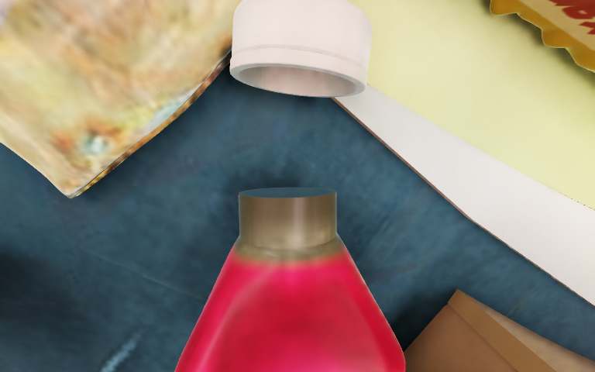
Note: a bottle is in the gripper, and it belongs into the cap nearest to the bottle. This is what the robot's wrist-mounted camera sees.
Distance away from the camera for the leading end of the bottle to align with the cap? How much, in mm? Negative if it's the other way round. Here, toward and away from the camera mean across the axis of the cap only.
-0.3

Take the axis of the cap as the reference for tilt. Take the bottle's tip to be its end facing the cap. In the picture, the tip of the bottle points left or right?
left

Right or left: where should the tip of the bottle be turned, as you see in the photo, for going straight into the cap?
right

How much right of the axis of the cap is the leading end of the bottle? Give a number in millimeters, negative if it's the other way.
0.0

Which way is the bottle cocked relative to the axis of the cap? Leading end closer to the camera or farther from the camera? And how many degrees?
Farther, 10°

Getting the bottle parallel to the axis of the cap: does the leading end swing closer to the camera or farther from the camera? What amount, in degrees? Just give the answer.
Closer, 10°

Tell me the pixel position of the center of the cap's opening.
(298, 84)

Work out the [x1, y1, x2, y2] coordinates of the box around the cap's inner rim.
[238, 66, 357, 96]

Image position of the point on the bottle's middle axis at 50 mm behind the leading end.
(290, 320)

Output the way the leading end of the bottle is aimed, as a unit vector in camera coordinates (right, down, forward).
[-0.01, -1.00, -0.08]

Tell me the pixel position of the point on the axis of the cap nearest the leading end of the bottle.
(287, 191)

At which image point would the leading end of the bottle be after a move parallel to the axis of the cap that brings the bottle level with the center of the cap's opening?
(298, 85)
